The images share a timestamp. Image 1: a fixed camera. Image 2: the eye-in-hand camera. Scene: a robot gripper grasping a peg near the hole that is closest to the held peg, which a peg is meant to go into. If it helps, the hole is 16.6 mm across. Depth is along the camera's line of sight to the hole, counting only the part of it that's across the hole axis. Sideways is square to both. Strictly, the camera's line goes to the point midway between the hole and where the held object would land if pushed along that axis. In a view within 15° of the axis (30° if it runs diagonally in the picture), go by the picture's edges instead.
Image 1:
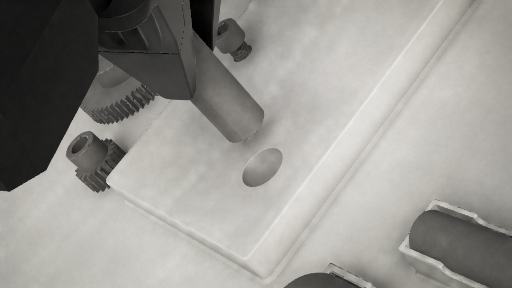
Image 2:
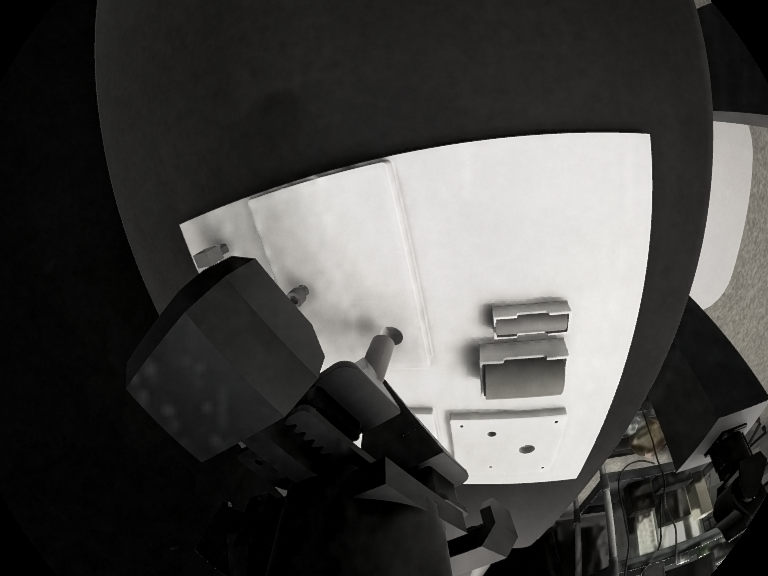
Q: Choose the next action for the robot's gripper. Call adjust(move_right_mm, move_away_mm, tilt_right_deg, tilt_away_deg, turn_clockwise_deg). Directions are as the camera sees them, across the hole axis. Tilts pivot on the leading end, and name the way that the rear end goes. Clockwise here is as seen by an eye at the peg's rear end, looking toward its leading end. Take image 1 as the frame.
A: adjust(-5.7, -1.9, 0, 2, 0)
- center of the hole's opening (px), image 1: (261, 166)
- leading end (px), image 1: (245, 124)
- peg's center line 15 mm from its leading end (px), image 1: (220, 97)
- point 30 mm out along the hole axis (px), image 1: (211, 113)
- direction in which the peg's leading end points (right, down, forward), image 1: [0.55, 0.60, 0.59]
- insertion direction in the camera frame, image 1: [0.56, 0.61, 0.56]
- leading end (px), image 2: (383, 343)
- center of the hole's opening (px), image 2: (391, 336)
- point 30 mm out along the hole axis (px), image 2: (380, 363)
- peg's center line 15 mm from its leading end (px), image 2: (377, 358)
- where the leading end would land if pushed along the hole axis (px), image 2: (389, 329)
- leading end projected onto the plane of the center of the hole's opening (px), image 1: (271, 153)
